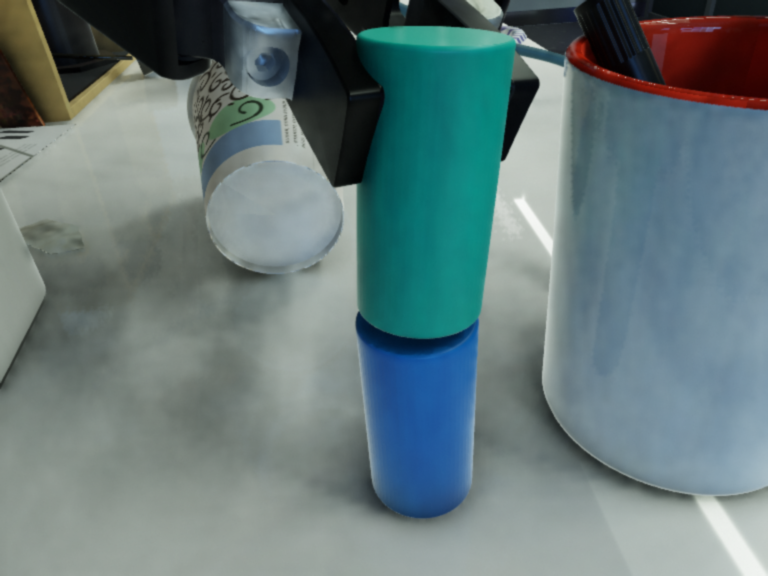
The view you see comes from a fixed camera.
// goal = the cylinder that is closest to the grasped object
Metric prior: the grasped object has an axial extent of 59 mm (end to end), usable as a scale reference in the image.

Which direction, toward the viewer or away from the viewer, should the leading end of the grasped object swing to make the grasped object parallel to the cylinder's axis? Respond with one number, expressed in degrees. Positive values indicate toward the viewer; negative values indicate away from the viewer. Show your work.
Leading end at (418, 304)
50 mm back along its center line: (432, 84)
If it were straight, that would be at (413, 88)
The difference has a component of 4.0 px away from the viewer
At about 1.4 px/mm, that's 4.0 / 1.4 = 2.9 mm
Its rear end leans asin(2.9 / 50) = 3° that way, so its leading end points toward the viewer
Answer: -3

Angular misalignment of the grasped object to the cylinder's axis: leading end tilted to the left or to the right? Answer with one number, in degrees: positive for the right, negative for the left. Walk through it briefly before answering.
Leading end at (418, 304)
50 mm back along its center line: (432, 84)
If it were straight, that would be at (413, 88)
The difference has a component of 19.4 px to the right
At about 5.27 px/mm, that's 19.4 / 5.27 = 3.7 mm
Its rear end leans asin(3.7 / 50) = 4° that way, so its leading end points to the left
Answer: -4

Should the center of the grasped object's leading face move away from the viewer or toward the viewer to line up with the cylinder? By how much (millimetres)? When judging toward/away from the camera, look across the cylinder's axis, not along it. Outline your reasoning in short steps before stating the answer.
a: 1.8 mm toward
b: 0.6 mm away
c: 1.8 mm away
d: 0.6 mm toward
Leading end at (418, 304), cylinder at (416, 316)
Gap along the axis ≈ 3.1 mm
Pushed straight on, it lands at (418, 314)
Its miss has a component of 1.6 px away from the viewer
Scale that way ≈ 2.5 px/mm
Offset = 1.6 / 2.5 = 0.6 mm
Answer: d

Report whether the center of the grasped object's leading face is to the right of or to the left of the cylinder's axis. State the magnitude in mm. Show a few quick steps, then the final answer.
Leading end at (418, 304), cylinder at (416, 316)
Gap along the axis ≈ 3.1 mm
Pushed straight on, it lands at (418, 314)
Its miss has a component of 2.3 px to the right
Scale that way ≈ 4.19 px/mm
Offset = 2.3 / 4.19 = 0.5 mm
Answer: 0.5 mm right
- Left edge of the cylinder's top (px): (354, 317)
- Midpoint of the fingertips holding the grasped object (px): (441, 133)
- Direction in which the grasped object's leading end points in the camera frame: [-0.02, 0.86, 0.51]
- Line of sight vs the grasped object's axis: 58 degrees
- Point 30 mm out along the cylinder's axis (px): (413, 201)
